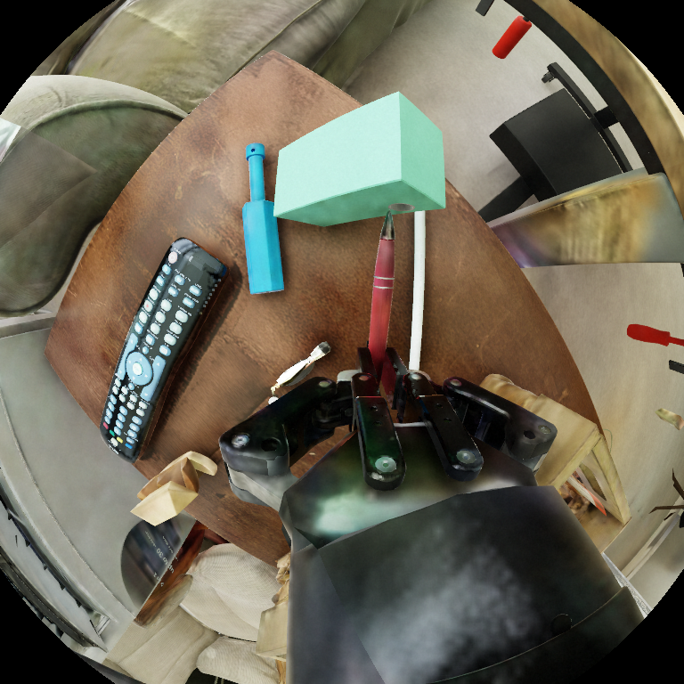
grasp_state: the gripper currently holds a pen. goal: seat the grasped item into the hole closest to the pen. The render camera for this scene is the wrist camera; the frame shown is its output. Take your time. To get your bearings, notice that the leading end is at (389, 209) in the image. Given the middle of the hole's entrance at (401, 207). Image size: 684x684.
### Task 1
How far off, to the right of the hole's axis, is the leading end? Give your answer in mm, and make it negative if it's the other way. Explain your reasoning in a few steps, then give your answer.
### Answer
Leading end at (389, 209), hole at (401, 207)
Gap along the axis ≈ 0.1 mm
Pushed straight in, it lands at (389, 208)
Its miss has a component of 11.9 px to the left
Scale that way ≈ 1.92 px/mm
Offset = 11.9 / 1.92 = 6.2 mm
=> -6.2
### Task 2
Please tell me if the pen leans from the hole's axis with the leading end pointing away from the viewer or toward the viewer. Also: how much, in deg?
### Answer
12° toward
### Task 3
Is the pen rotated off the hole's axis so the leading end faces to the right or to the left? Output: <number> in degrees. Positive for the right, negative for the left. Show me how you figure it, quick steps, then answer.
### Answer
Leading end at (389, 209)
50 mm back along its center line: (382, 299)
If it were straight, that would be at (386, 302)
The difference has a component of 4.8 px to the left
At about 1.85 px/mm, that's 4.8 / 1.85 = 2.6 mm
Its back end leans asin(2.6 / 50) = 3° that way, so its leading end points to the right
=> 3
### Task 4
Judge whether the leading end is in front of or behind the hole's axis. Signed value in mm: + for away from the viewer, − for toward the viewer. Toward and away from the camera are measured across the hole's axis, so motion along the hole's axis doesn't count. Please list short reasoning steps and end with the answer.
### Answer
Leading end at (389, 209), hole at (401, 207)
Gap along the axis ≈ 0.1 mm
Pushed straight in, it lands at (389, 208)
Its miss has a component of 2.1 px away from the viewer
Scale that way ≈ 0.55 px/mm
Offset = 2.1 / 0.55 = 3.8 mm
=> 3.8
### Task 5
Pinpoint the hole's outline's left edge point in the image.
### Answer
(389, 206)
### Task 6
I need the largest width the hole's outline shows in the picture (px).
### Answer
24
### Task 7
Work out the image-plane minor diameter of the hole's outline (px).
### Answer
7
